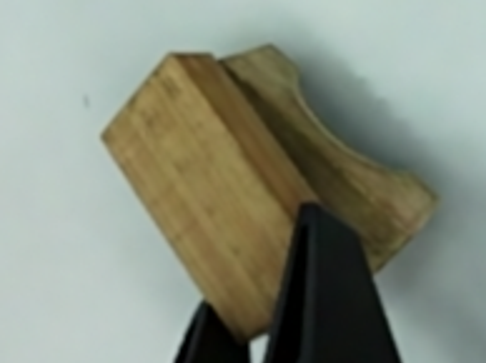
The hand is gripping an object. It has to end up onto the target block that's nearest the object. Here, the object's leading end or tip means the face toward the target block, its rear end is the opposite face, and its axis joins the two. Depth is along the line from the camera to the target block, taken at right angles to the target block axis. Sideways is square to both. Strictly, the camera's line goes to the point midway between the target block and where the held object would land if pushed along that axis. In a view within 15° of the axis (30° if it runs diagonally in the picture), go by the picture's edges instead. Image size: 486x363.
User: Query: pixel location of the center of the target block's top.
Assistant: (277,188)
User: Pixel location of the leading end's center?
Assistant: (243,190)
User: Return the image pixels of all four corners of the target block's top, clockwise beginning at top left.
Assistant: (217,54), (414,236), (335,317), (155,146)
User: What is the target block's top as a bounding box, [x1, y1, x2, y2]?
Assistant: [155, 54, 414, 317]
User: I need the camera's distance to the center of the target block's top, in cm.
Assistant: 18.8 cm
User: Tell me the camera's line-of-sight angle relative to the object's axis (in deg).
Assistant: 35°
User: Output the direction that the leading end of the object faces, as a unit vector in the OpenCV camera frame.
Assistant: [0.54, -0.17, 0.83]
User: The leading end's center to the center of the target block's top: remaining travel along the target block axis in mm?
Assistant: 5.8 mm
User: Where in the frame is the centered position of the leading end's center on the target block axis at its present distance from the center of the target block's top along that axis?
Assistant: (266,195)
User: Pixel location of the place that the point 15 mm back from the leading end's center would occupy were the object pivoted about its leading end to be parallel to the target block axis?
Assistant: (211,210)
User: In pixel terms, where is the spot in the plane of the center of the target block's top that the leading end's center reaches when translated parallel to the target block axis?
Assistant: (255,183)
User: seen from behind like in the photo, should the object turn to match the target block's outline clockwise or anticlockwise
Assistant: anticlockwise
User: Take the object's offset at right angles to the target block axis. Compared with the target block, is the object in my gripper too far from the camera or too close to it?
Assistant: It's too far from the camera.
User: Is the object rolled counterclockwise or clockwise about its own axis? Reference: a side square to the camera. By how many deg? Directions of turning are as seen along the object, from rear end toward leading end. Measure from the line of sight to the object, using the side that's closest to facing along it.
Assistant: counterclockwise, 27°
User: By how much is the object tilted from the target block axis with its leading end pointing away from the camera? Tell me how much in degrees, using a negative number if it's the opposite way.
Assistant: -1
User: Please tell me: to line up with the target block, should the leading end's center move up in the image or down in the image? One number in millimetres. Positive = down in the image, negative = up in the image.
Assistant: 3.7
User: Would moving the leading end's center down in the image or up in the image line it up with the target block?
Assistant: down
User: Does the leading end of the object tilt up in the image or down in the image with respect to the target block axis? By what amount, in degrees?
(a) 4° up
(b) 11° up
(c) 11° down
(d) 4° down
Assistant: c
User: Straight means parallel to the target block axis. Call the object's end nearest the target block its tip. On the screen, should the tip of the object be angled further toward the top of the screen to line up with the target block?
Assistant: Yes
